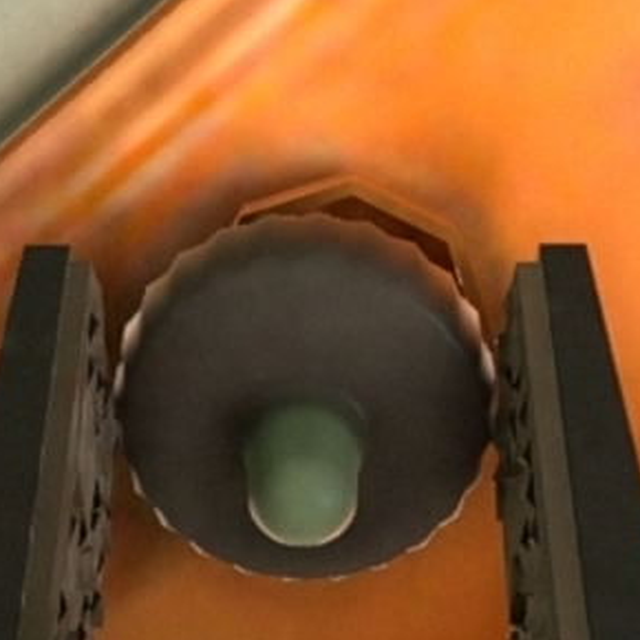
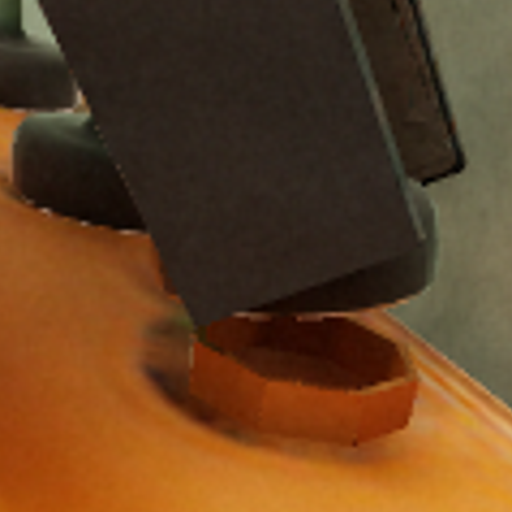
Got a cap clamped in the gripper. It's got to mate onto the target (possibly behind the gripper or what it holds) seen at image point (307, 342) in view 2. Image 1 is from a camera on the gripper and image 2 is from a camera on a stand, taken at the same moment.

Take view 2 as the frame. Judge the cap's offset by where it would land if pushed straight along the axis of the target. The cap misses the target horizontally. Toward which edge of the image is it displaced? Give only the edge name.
left
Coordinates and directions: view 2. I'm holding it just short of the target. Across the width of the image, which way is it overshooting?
To the left.
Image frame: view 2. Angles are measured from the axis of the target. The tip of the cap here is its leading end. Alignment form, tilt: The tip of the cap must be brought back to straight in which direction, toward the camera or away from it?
The tip must be brought back 2° away from the camera.
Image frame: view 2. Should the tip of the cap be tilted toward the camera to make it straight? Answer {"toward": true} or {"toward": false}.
{"toward": false}
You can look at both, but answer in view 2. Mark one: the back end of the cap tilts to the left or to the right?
left
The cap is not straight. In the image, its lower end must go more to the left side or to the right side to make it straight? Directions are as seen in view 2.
left
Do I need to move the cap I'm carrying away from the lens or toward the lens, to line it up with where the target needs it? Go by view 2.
I need to move it toward the lens.
